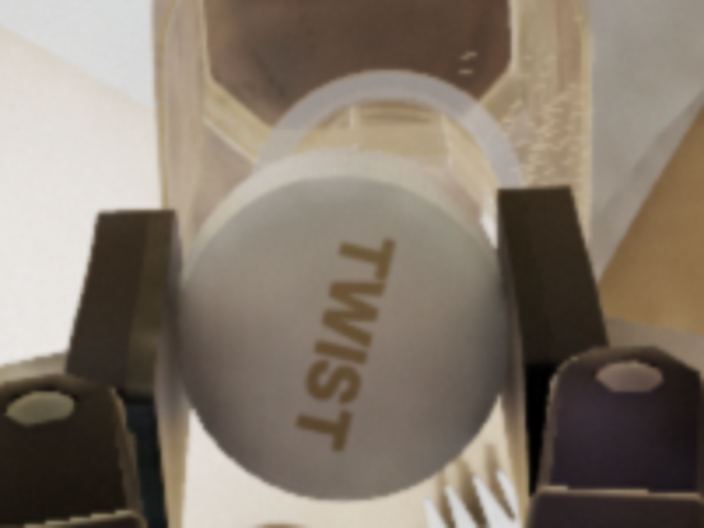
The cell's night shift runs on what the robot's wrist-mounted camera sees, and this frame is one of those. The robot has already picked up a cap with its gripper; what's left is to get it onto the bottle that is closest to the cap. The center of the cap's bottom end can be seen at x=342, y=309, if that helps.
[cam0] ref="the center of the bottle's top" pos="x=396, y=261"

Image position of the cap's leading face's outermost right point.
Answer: x=504, y=294
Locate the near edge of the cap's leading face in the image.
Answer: x=327, y=146
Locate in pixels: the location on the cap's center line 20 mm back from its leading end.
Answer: x=341, y=335
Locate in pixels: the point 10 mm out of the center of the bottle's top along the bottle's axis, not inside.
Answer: x=400, y=292
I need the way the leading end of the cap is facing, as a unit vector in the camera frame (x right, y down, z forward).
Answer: [-0.09, -0.11, 0.99]
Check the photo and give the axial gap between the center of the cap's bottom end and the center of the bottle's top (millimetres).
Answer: 21 mm
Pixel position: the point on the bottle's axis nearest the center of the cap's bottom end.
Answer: x=405, y=330
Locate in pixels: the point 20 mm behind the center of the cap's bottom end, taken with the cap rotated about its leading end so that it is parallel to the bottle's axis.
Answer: x=346, y=388
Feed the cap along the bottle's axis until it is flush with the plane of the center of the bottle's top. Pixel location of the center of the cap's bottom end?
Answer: x=339, y=241
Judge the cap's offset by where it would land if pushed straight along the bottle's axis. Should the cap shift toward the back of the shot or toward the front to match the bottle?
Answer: Toward the back
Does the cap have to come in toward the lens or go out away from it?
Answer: out
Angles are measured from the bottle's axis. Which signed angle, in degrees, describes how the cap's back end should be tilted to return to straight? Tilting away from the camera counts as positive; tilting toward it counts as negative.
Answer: +13.9°
